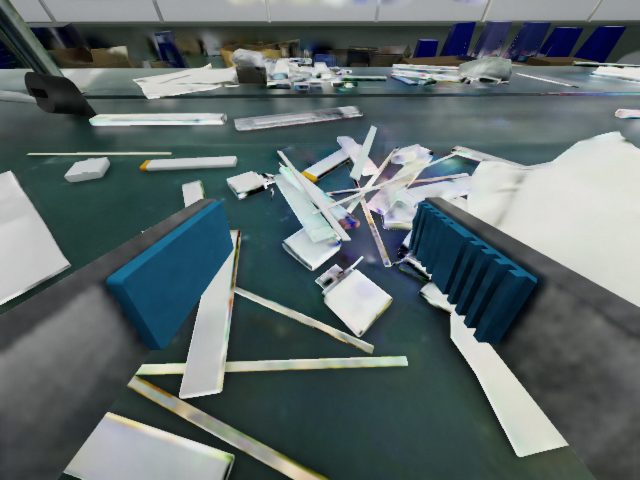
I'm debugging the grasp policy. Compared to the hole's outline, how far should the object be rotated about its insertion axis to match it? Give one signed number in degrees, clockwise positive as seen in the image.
-8°
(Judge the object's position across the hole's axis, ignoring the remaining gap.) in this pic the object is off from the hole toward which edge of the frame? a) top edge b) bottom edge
b
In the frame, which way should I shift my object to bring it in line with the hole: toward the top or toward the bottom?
top
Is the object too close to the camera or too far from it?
Too close
